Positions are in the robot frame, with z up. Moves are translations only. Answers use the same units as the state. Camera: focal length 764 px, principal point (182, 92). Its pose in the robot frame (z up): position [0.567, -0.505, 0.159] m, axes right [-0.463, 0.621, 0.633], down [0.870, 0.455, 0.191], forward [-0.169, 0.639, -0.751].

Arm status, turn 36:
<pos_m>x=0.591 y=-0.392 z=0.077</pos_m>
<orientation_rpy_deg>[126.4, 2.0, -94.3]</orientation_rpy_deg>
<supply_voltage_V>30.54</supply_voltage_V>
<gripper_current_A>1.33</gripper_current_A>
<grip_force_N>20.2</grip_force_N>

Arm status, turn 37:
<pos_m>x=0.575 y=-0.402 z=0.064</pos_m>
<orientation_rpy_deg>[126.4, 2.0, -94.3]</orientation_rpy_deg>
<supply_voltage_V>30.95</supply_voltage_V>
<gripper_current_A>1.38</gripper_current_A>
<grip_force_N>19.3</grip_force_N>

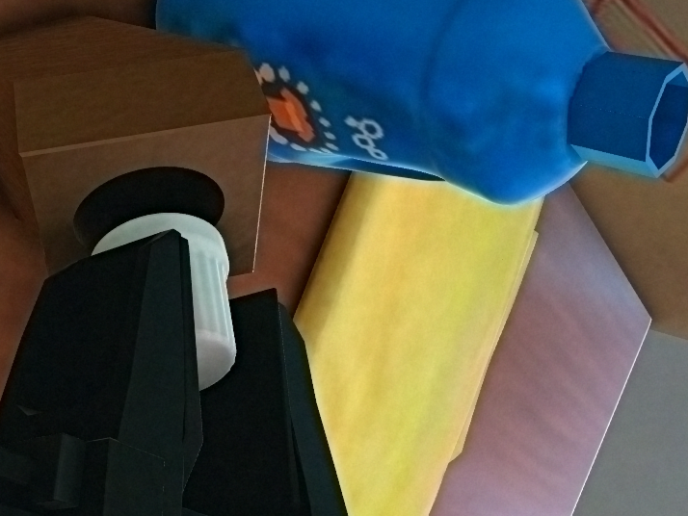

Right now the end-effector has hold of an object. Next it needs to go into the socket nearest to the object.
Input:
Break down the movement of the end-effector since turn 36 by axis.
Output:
x=-0.016 y=-0.010 z=-0.013
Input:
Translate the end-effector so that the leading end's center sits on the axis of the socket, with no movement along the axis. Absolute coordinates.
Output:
x=0.572 y=-0.407 z=0.066
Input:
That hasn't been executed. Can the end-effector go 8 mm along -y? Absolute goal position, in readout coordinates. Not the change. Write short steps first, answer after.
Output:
Now at x=0.575 y=-0.402 z=0.064
Move by x=0.000 y=-0.008 z=0.000
x: 0.575 + 0.000 = 0.575
y: -0.402 - 0.008 = -0.410
z: 0.064 + 0.000 = 0.064
Answer: x=0.575 y=-0.410 z=0.064
